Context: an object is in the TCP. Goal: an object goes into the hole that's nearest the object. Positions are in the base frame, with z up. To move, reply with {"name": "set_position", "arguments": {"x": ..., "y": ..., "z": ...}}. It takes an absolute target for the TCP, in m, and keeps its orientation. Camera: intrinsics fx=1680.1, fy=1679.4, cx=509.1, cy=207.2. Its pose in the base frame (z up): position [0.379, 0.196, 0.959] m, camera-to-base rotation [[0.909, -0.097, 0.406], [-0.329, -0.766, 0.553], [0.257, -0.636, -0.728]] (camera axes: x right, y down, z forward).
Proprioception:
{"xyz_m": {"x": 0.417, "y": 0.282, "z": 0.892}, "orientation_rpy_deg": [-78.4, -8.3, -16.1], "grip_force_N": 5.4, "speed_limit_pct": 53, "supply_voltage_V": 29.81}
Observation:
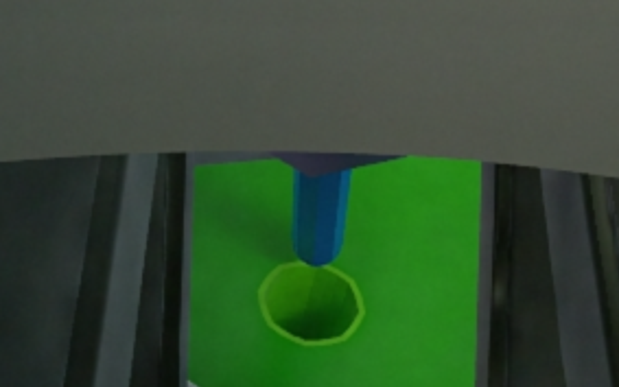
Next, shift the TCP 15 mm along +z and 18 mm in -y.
{"name": "set_position", "arguments": {"x": 0.417, "y": 0.264, "z": 0.907}}

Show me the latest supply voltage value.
29.81 V

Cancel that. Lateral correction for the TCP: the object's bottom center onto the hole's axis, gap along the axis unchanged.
{"name": "set_position", "arguments": {"x": 0.416, "y": 0.278, "z": 0.892}}
